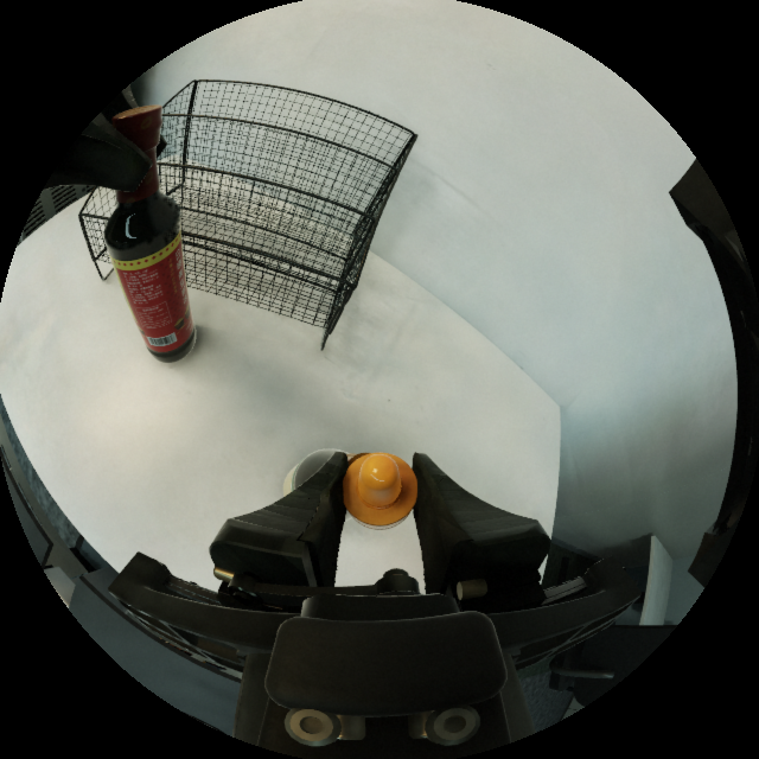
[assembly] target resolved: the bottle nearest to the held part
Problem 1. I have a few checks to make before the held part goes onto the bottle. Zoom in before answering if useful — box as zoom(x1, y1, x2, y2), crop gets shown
zoom(320, 390, 540, 610)
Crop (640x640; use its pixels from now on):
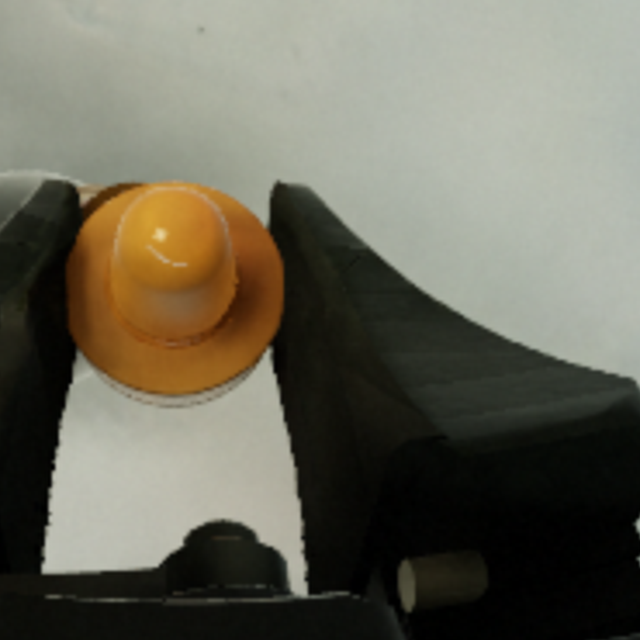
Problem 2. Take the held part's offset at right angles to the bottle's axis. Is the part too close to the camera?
Yes.
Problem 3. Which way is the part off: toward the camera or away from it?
Toward the camera, 1 mm.
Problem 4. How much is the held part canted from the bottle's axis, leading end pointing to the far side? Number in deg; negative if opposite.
23
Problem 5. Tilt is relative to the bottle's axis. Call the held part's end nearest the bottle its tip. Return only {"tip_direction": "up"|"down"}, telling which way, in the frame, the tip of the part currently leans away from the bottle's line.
{"tip_direction": "down"}
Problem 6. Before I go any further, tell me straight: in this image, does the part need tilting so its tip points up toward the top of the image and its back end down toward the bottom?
Yes
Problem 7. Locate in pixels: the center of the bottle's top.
[139, 254]
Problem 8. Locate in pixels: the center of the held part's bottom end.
[173, 309]
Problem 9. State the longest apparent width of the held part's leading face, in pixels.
201 px
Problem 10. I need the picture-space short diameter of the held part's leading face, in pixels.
191 px
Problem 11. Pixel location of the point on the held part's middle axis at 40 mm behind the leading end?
[172, 243]
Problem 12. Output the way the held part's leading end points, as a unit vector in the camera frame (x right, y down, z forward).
[0.00, 0.58, 0.82]
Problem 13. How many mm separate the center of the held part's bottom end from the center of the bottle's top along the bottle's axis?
12 mm
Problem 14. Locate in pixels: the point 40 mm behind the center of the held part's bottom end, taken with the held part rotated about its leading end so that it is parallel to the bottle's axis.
[329, 289]
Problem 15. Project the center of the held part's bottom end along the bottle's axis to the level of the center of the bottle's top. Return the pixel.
[143, 312]
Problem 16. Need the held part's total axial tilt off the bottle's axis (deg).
26 deg
